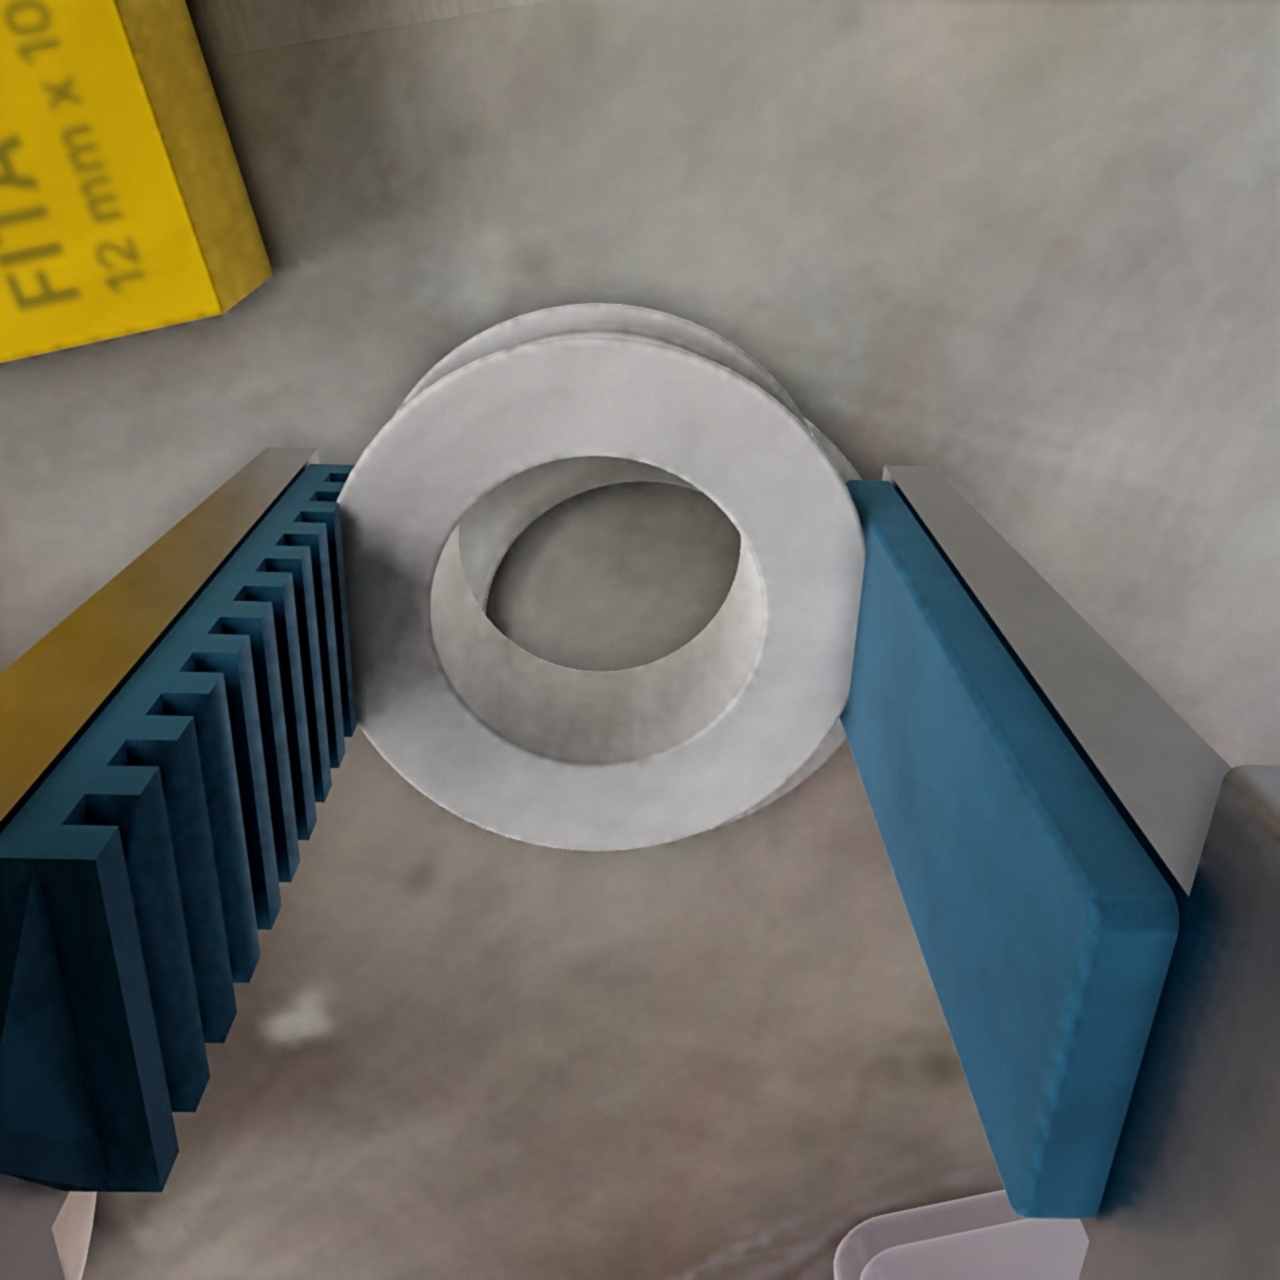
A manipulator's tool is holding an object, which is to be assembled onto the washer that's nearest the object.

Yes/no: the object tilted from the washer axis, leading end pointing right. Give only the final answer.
yes
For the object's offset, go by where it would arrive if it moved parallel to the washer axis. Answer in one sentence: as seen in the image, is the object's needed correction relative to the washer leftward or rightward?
Its needed correction is rightward.
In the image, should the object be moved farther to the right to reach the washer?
Yes
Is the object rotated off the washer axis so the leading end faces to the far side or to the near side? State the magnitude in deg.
2 degrees to the far side
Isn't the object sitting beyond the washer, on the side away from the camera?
No
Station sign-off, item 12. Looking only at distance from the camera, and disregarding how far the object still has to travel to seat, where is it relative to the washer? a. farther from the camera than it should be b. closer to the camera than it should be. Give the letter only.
b
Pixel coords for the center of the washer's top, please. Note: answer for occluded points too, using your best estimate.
(640, 628)
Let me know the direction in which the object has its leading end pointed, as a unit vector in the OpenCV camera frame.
[-0.02, -0.40, 0.92]
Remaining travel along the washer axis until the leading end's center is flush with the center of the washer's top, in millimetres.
18 mm
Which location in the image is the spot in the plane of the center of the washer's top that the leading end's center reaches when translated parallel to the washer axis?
(583, 479)
